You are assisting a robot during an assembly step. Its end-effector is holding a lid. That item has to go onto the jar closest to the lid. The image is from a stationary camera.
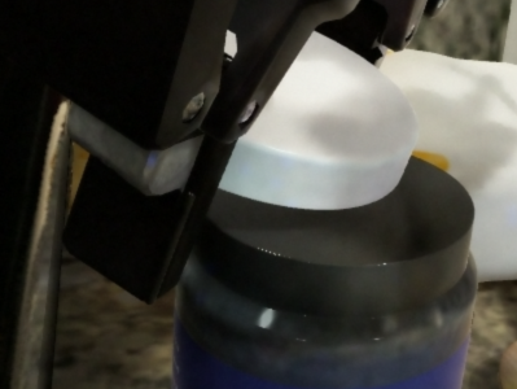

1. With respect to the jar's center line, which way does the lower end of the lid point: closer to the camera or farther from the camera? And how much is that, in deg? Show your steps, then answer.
If it were straight, the lid would be seen about 69° from end-on
It's seen about 63° from end-on
Its top leans 69 - 63 = 6° closer to the camera, so its lower end points farther from the camera
Final answer: 6 degrees farther
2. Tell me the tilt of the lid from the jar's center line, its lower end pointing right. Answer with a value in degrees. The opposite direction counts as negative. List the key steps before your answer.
Lower end at (259, 114)
10 mm back along its center line: (274, 74)
If it were straight, that would be at (261, 69)
The difference has a component of 13.1 px right
At about 4.89 px/mm, that's 13.1 / 4.89 = 2.7 mm
Its top leans asin(2.7 / 10) = 16° that way, so its lower end points left
Final answer: -16
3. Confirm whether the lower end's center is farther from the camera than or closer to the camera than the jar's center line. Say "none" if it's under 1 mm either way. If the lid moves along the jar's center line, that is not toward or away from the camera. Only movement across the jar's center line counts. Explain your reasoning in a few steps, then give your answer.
Lower end at (259, 114), jar at (338, 190)
Gap along the axis ≈ 12.4 mm
Pushed straight on, it lands at (256, 167)
Its miss has a component of 17.1 px farther from the camera
Scale that way ≈ 2.02 px/mm
Offset = 17.1 / 2.02 = 8.5 mm
Final answer: Farther
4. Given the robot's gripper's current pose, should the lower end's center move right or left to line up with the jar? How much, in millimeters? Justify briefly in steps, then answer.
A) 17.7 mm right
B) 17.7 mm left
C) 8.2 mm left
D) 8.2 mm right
Lower end at (259, 114), jar at (338, 190)
Gap along the axis ≈ 12.4 mm
Pushed straight on, it lands at (256, 167)
Its miss has a component of 83.4 px left
Scale that way ≈ 4.71 px/mm
Offset = 83.4 / 4.71 = 17.7 mm
Final answer: A
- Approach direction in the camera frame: [-0.12, 0.93, 0.33]
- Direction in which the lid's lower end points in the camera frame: [-0.39, 0.84, 0.38]
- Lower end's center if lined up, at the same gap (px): (343, 135)
